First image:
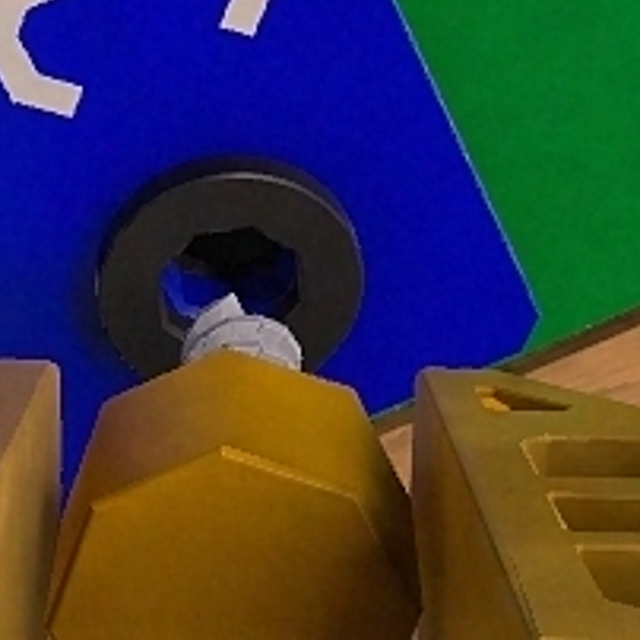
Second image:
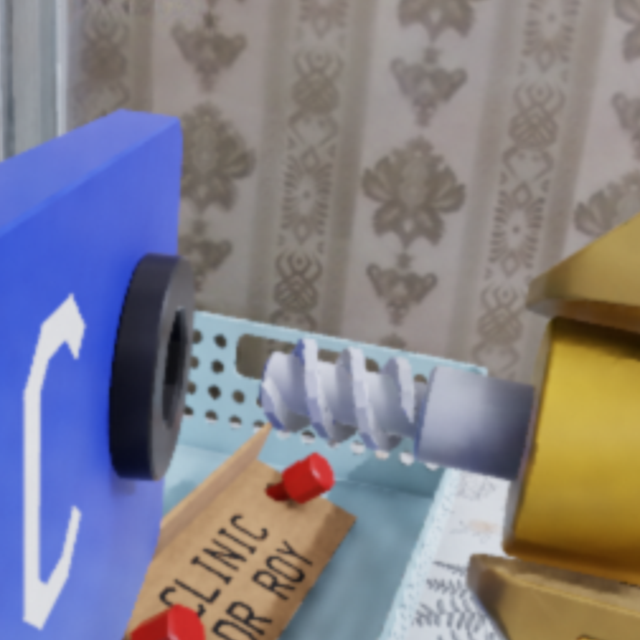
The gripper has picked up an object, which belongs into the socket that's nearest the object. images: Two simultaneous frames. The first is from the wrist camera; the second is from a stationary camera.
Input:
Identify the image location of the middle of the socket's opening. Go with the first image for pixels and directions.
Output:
[232, 291]

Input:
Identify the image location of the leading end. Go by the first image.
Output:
[241, 345]

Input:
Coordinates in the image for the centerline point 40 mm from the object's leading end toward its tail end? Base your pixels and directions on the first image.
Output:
[233, 586]

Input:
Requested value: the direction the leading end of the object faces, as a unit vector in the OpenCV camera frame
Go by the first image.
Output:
[0.02, -0.26, 0.96]

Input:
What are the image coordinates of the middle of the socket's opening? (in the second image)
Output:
[175, 367]

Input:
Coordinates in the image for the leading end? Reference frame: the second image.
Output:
[267, 378]

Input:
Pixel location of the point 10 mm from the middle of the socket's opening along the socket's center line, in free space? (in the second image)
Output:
[270, 376]

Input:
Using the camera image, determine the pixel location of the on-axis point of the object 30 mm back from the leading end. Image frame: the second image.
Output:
[542, 437]

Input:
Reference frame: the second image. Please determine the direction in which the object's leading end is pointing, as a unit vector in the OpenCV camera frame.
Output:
[-0.98, -0.21, 0.04]

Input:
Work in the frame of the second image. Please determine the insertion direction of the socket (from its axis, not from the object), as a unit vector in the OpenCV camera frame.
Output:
[-0.98, -0.11, -0.15]

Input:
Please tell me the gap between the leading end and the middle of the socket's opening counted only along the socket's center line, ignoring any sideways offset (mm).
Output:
9.7 mm

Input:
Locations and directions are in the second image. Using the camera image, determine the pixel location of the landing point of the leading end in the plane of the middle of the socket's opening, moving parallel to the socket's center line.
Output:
[173, 369]

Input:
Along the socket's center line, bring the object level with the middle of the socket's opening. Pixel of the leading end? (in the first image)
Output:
[229, 283]

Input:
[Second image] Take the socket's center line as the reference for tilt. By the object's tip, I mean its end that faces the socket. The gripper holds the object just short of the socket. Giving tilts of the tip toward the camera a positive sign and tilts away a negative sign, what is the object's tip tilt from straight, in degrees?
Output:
-10°

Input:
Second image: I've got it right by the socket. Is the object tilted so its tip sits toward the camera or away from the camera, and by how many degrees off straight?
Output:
Tip away from the camera, 10°

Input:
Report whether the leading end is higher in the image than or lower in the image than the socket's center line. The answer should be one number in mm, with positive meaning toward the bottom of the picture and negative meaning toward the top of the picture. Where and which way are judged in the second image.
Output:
0.2

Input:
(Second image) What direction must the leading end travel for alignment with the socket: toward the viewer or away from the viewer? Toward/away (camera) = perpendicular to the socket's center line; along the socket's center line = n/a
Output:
away

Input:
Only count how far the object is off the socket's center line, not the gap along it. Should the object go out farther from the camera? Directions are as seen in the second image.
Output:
Yes

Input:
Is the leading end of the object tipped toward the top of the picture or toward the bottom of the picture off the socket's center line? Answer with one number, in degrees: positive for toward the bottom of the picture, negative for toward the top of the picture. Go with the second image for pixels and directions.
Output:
-7

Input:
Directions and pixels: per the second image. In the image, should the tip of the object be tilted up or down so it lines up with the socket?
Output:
down

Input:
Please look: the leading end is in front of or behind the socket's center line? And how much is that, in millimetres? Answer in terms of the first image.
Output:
in front, 0.9 mm

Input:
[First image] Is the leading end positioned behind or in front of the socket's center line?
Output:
in front

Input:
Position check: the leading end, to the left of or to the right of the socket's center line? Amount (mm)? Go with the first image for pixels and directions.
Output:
left, 0.1 mm
